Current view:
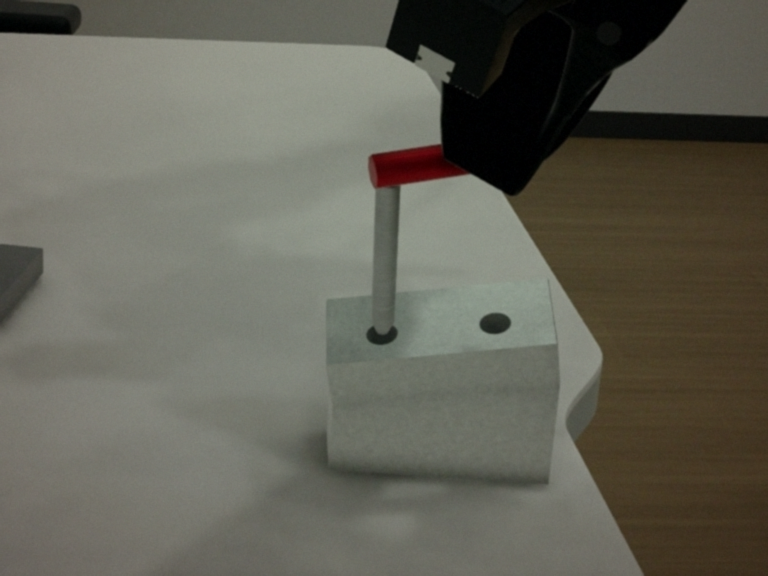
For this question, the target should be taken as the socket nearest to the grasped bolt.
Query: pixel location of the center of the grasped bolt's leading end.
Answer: [382, 331]
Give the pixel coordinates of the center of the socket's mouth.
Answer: [382, 334]
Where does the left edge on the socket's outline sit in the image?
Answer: [366, 336]
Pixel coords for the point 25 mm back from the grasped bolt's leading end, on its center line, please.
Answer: [385, 256]
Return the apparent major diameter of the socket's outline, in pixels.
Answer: 32
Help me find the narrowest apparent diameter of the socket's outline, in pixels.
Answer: 22
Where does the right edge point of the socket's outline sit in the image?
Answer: [397, 331]
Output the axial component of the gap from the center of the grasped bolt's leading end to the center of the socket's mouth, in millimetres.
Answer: 5.6
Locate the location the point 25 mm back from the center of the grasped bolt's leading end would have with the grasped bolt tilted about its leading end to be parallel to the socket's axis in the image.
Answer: [371, 257]
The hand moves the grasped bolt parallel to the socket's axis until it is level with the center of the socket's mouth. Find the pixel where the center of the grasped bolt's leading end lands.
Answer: [384, 347]
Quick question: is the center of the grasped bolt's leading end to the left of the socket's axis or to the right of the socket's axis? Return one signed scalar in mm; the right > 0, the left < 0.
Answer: 0.2
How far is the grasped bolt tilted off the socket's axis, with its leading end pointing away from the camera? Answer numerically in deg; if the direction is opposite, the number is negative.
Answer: 1
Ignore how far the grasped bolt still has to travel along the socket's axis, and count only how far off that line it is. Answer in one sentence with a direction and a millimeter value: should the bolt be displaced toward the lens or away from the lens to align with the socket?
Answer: It should be displaced 5.2 mm away from the lens.
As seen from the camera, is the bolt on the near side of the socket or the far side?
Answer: near
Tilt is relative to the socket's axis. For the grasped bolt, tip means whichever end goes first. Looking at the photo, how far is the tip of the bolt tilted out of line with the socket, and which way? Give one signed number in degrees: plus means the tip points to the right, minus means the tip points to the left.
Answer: -8°
